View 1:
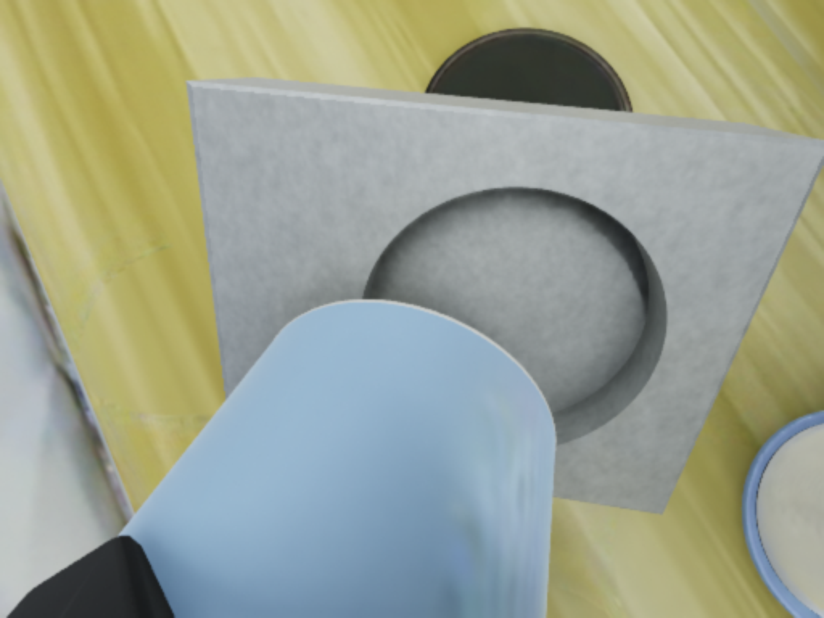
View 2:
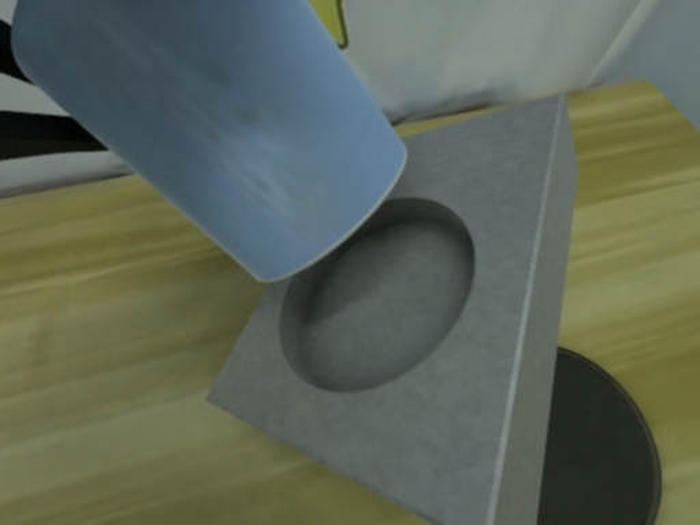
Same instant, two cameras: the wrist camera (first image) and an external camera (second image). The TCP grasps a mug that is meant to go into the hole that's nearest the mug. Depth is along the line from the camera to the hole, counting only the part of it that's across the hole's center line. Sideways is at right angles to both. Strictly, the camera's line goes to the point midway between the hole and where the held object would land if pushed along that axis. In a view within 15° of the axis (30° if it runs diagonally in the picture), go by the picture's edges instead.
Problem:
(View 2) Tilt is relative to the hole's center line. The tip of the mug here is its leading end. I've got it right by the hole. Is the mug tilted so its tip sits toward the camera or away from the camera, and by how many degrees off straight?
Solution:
Tip toward the camera, 12°
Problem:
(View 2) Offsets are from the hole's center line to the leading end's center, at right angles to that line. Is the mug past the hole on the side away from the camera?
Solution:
Yes
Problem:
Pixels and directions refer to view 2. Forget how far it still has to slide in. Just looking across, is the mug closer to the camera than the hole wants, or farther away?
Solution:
farther away
